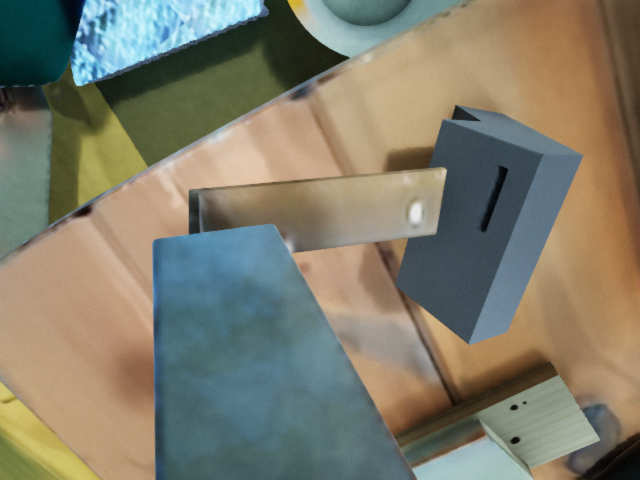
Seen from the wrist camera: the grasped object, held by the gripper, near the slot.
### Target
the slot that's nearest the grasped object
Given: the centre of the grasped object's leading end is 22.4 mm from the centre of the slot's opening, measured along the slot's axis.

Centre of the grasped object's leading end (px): (440, 201)
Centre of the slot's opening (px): (491, 199)
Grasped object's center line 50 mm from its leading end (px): (250, 218)
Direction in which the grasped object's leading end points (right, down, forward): [0.97, -0.10, 0.22]
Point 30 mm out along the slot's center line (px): (418, 205)
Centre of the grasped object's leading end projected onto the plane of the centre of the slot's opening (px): (492, 197)

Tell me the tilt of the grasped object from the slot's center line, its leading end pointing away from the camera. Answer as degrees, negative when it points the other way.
-20.4

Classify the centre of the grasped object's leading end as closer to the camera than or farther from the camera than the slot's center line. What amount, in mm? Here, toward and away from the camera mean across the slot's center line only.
Closer, 1 mm

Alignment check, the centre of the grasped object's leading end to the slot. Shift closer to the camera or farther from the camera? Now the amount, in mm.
Farther, 1 mm

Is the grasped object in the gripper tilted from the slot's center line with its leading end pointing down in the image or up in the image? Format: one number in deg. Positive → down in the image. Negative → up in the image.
-0.5
